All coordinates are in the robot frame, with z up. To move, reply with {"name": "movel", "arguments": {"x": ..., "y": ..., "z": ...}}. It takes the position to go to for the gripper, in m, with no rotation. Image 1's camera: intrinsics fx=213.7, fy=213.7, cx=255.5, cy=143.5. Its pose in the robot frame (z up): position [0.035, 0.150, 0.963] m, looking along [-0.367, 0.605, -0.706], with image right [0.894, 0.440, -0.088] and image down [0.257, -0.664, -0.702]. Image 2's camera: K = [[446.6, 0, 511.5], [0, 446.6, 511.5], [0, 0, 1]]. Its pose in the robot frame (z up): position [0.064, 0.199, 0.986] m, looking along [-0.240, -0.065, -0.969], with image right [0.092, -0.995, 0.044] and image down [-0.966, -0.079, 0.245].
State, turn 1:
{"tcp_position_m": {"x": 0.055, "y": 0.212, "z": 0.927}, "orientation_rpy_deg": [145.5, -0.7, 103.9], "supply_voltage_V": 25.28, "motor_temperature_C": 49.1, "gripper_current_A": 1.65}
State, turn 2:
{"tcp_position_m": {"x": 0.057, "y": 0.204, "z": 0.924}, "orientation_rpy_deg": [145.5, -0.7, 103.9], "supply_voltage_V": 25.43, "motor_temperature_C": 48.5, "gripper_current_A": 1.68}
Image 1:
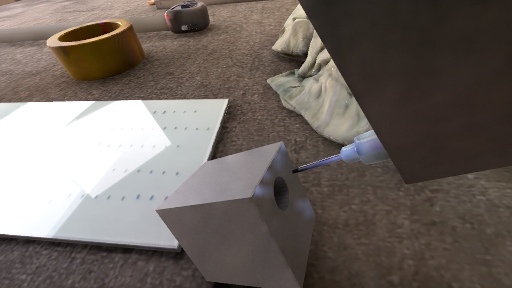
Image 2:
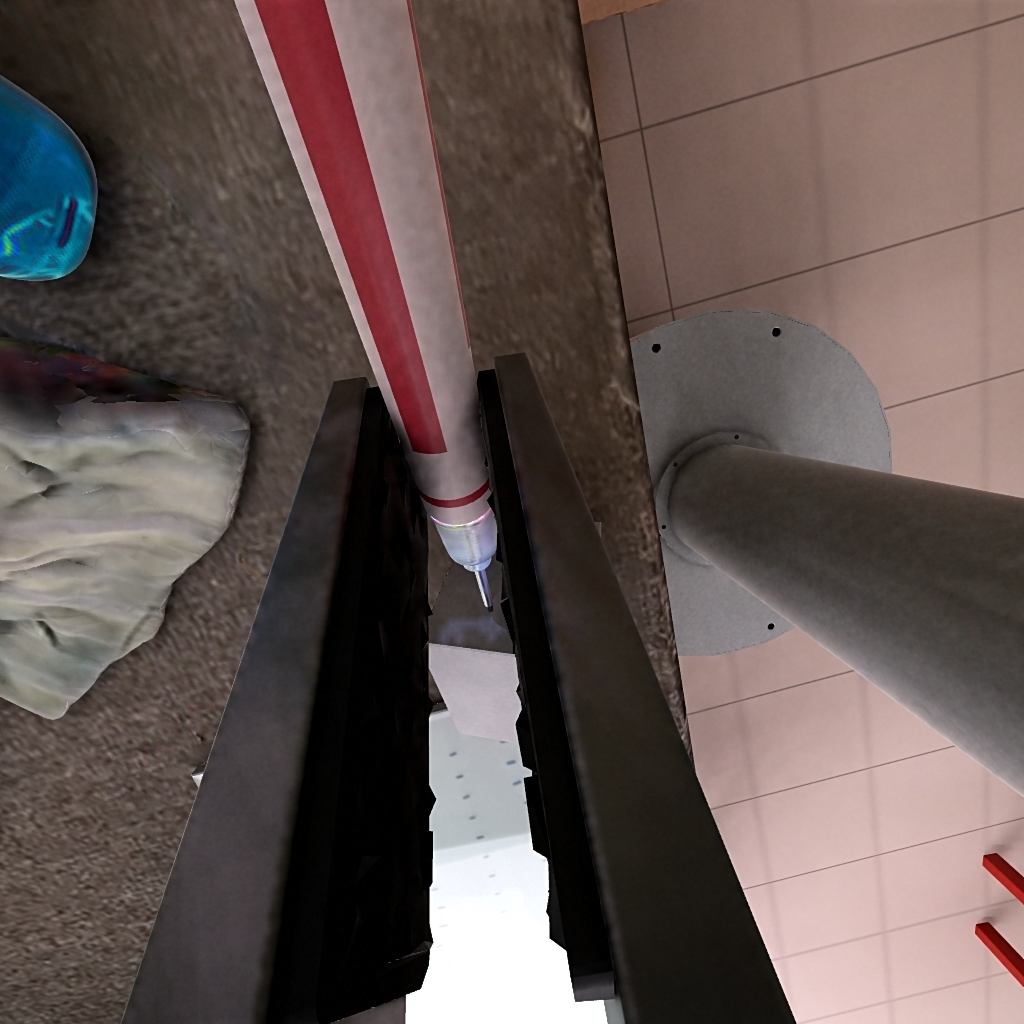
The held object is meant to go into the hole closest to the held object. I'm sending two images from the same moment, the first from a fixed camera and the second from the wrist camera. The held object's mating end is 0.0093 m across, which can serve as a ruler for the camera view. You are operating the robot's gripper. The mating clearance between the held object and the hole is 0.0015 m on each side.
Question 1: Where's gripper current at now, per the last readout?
1.68 A
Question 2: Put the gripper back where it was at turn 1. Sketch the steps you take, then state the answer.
Now at {"x": 0.057, "y": 0.204, "z": 0.924}
Move by {"x": -0.002, "y": 0.008, "z": 0.003}
x: 0.057 - 0.002 = 0.055
y: 0.204 + 0.008 = 0.212
z: 0.924 + 0.003 = 0.927
=> {"name": "movel", "arguments": {"x": 0.055, "y": 0.212, "z": 0.927}}
